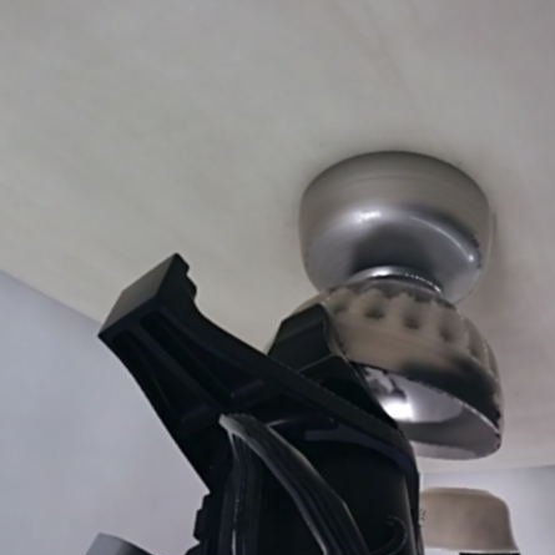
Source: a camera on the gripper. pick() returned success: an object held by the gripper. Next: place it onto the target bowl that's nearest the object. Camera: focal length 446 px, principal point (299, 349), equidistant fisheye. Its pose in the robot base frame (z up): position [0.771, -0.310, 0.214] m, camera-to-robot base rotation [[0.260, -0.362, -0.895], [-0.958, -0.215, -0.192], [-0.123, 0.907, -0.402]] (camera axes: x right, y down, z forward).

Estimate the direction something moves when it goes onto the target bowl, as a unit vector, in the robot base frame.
[0.00, 0.00, -1.00]
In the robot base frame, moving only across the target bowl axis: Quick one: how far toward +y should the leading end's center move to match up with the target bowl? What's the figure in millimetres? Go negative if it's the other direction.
-0.7
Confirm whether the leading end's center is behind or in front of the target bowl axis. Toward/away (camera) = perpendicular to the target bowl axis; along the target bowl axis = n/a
In front
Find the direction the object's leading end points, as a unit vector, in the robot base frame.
[0.09, -0.21, -0.97]
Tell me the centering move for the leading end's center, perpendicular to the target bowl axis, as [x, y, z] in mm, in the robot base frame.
[-18.9, -0.7, 0.0]
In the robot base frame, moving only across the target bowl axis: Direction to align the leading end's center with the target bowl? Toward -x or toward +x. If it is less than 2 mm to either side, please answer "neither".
-x
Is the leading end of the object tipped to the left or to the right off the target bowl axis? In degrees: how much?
Right, 13 degrees
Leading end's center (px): (405, 313)
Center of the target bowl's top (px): (393, 303)
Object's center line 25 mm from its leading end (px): (394, 349)
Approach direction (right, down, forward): [0.12, -0.91, 0.40]
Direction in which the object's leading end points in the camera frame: [0.35, -0.87, 0.36]
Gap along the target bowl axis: 16.9 mm
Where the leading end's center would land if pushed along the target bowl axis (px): (406, 288)
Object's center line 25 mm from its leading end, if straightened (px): (404, 351)
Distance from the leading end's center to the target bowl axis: 19.0 mm
